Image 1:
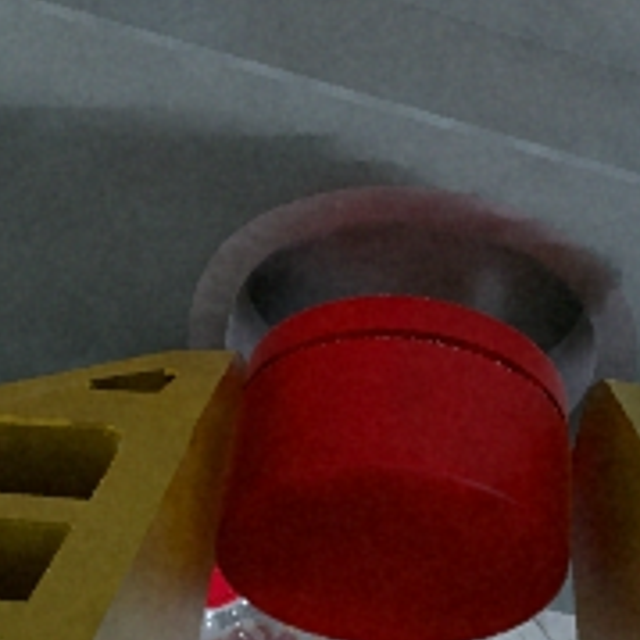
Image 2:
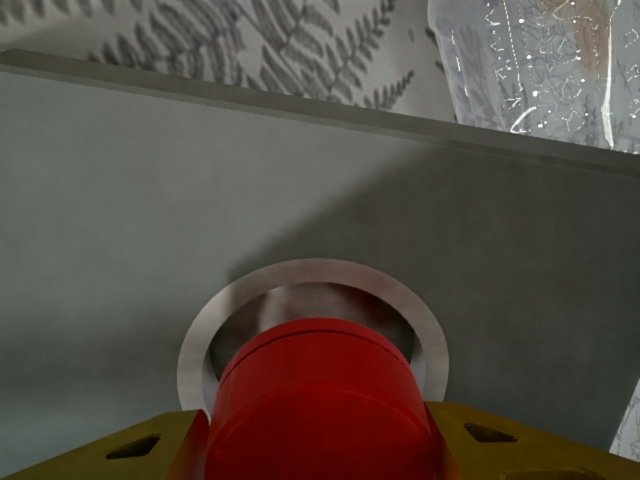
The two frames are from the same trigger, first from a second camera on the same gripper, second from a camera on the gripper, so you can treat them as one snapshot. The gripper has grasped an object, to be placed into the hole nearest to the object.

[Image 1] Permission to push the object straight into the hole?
Yes. It's lined up and straight, so slide it straight in.
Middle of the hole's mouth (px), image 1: [408, 355]
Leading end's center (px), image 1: [402, 404]
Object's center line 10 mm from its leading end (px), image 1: [393, 499]
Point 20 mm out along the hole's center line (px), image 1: [392, 543]
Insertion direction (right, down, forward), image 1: [0.05, -0.72, 0.69]
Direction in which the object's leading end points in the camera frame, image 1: [0.06, -0.73, 0.68]
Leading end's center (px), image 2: [317, 405]
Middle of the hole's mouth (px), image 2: [315, 383]
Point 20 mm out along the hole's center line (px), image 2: [320, 475]
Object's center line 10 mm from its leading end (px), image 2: [320, 451]
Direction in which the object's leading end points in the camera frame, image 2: [-0.04, -0.36, 0.93]
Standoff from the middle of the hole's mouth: 5.7 mm
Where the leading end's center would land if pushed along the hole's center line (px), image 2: [316, 383]
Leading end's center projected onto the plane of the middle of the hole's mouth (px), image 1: [406, 356]
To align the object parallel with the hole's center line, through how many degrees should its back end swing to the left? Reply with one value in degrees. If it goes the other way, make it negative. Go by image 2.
0
